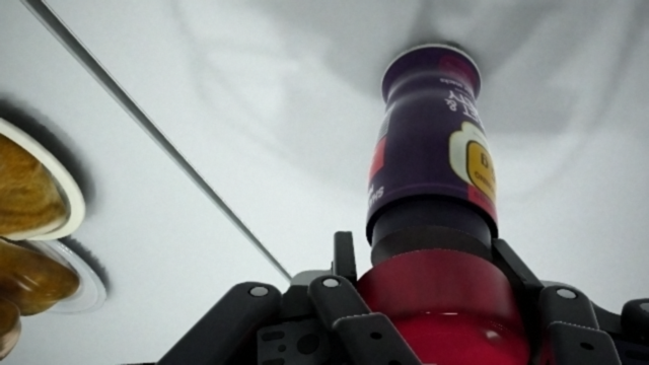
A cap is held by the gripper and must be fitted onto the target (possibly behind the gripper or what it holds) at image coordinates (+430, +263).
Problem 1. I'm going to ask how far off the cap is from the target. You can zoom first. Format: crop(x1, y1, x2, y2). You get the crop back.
crop(340, 85, 620, 365)
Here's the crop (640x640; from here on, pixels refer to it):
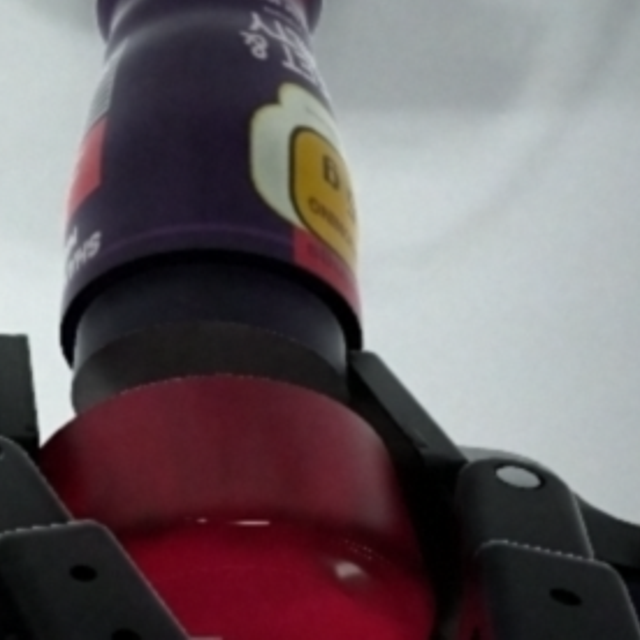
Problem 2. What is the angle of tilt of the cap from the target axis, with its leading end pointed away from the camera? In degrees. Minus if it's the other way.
8
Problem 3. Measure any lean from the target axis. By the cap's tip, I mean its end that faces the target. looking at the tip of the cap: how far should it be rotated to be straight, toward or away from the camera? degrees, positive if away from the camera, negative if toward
-8°
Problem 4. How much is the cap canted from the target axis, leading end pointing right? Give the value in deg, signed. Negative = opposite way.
-8
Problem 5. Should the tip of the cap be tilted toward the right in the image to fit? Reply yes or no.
yes
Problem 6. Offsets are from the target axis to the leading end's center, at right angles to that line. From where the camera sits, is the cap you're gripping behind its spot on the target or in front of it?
In front
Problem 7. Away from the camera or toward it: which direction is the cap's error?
Toward the camera.
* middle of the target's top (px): (206, 406)
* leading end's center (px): (202, 502)
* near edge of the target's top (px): (206, 321)
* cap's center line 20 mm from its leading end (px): (225, 635)
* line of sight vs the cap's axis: 53 degrees
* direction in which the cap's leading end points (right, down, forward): [0.04, -0.61, 0.79]
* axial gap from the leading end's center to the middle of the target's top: 0.020 m
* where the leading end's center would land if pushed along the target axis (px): (203, 384)
